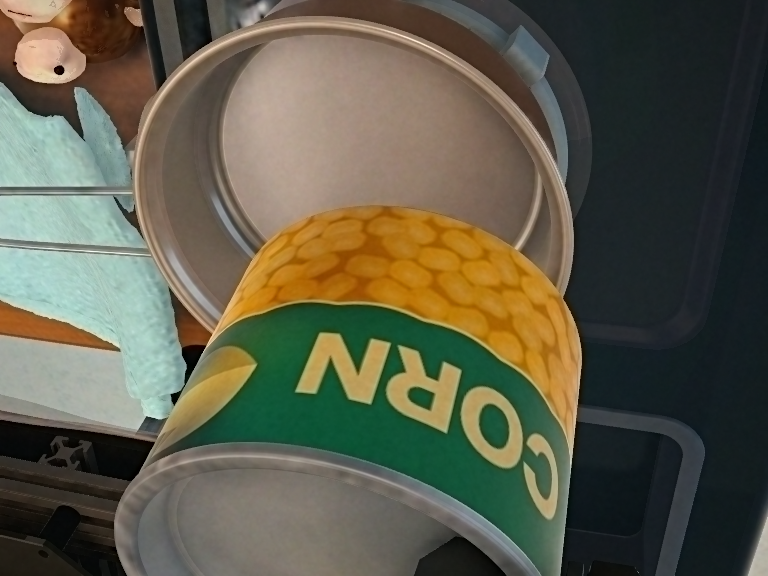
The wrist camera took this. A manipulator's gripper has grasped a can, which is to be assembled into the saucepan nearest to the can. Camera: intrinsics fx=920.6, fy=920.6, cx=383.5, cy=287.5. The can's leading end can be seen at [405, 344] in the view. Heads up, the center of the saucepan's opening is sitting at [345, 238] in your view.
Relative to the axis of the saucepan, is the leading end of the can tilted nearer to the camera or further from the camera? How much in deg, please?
nearer, 4°
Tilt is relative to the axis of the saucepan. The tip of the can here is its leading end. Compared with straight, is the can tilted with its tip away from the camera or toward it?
It's tilted with its tip toward the camera.
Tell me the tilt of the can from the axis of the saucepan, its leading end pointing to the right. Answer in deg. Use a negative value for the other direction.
-1
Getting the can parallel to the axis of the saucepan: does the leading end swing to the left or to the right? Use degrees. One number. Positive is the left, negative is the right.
-1
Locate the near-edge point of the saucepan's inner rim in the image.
[411, 52]
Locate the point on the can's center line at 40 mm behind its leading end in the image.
[352, 518]
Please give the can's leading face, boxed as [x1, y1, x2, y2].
[240, 203, 581, 456]
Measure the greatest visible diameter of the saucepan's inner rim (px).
423 px
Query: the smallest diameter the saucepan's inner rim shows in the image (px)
337 px
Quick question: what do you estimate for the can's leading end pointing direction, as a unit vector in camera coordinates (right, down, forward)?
[0.23, -0.65, 0.73]
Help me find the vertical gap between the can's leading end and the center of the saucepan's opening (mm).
28.2 mm
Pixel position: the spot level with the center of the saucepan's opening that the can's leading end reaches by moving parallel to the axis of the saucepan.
[432, 260]
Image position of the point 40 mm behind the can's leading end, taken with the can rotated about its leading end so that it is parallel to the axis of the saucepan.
[352, 506]
